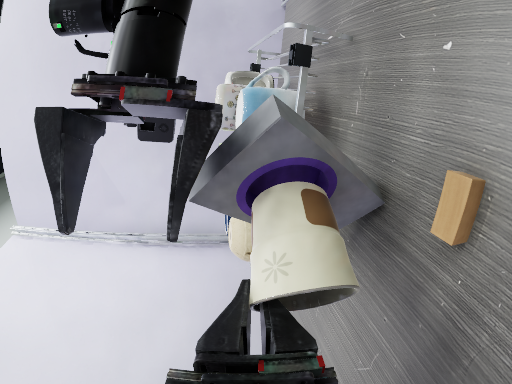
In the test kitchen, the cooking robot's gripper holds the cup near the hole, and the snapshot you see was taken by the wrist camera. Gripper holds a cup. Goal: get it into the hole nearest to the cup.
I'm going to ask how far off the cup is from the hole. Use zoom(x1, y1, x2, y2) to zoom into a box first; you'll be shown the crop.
zoom(160, 120, 390, 350)
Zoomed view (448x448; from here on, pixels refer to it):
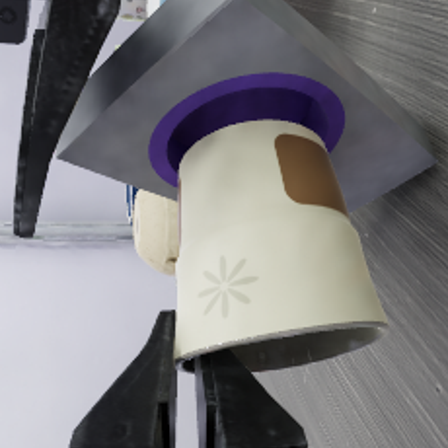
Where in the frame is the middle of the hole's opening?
(249, 144)
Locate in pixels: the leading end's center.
(253, 163)
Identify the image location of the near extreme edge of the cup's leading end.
(242, 119)
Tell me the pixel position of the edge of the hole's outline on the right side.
(328, 123)
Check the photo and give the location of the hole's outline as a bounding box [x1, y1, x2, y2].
[166, 87, 328, 188]
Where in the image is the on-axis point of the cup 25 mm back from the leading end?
(261, 213)
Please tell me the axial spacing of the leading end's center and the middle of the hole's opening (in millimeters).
5.9
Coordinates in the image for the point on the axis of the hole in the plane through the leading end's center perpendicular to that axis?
(252, 155)
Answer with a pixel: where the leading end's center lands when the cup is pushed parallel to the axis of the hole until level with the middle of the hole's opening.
(250, 152)
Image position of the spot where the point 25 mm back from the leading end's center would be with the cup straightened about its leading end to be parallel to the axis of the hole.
(265, 213)
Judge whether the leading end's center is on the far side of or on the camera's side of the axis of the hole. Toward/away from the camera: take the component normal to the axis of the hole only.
far side
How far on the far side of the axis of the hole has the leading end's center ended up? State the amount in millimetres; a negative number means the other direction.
6.3
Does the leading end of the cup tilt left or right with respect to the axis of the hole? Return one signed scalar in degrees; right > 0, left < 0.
4.0
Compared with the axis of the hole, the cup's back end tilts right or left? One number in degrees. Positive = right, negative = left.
-4.0
